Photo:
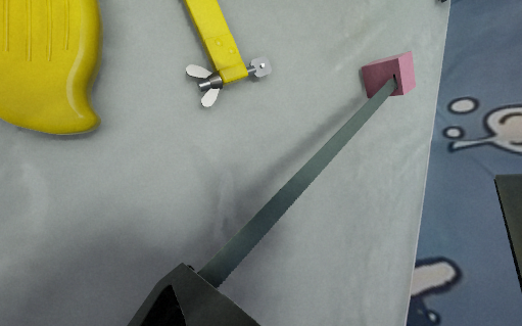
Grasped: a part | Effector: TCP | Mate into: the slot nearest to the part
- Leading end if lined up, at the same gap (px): (394, 82)

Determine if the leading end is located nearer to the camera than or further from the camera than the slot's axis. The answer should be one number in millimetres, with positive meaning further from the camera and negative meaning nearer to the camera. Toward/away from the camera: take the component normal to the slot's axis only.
0.0

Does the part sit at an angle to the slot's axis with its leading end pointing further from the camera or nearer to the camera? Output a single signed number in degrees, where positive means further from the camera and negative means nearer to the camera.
4

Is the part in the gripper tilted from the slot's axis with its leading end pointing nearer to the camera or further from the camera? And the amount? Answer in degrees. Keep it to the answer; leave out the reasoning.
4 deg further
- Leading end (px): (394, 82)
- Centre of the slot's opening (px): (395, 81)
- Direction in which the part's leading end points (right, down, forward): [0.68, -0.55, 0.49]
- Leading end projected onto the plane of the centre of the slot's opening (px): (395, 81)
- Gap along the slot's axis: 2.7 mm
